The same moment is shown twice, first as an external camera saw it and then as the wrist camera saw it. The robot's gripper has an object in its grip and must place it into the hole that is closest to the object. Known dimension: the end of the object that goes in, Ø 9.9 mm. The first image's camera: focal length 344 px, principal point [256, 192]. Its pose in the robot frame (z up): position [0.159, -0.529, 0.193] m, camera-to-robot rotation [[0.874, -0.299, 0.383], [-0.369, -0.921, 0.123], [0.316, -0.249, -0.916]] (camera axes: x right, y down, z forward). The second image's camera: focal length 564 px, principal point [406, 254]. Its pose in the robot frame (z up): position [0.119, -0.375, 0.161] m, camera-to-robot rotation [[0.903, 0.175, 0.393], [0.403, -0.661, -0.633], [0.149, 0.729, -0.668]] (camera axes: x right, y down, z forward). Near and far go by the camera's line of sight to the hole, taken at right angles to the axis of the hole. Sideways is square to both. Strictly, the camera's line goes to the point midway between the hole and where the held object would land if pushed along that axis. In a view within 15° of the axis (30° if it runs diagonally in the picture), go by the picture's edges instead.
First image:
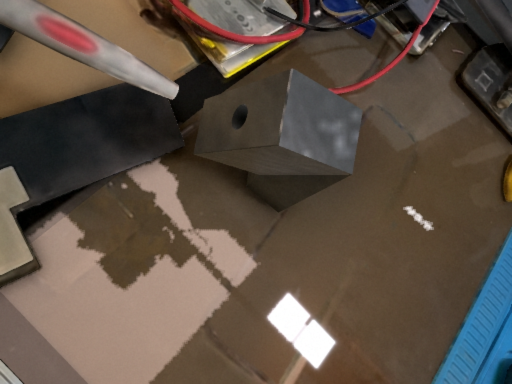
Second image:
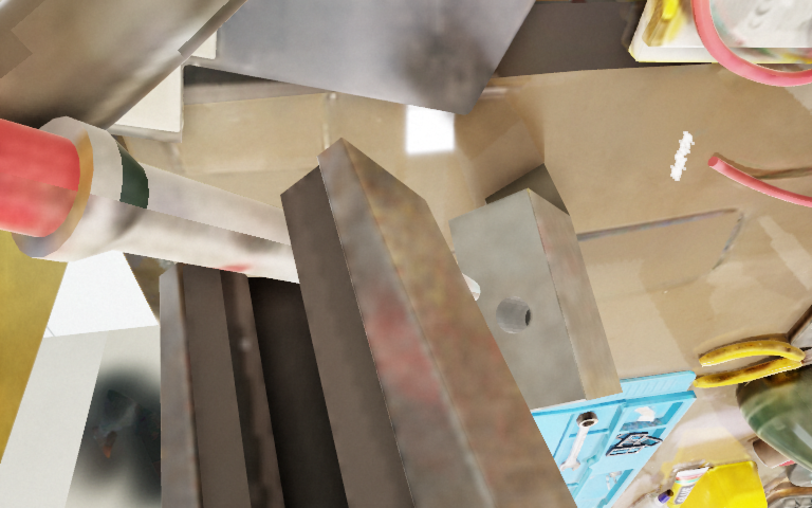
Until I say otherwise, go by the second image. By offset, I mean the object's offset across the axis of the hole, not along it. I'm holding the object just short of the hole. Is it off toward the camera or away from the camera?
It's off away from the camera.

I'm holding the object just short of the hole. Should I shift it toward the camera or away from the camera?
I should shift it toward the camera.

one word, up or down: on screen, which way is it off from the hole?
up

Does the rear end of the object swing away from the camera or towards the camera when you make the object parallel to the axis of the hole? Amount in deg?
4° away

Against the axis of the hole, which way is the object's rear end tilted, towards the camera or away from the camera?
towards

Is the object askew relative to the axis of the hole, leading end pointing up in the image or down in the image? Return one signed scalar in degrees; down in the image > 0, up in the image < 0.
1

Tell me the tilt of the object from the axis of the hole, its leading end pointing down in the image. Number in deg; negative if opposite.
1
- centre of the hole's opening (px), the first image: [239, 116]
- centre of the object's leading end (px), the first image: [174, 92]
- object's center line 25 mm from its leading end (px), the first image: [108, 58]
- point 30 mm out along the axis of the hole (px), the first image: [173, 89]
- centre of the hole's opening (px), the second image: [512, 314]
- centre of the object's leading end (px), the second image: [469, 291]
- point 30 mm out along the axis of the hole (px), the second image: [466, 307]
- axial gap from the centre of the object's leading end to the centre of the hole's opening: 27.6 mm
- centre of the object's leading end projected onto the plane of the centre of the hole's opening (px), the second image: [511, 300]
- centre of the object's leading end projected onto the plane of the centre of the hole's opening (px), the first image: [234, 116]
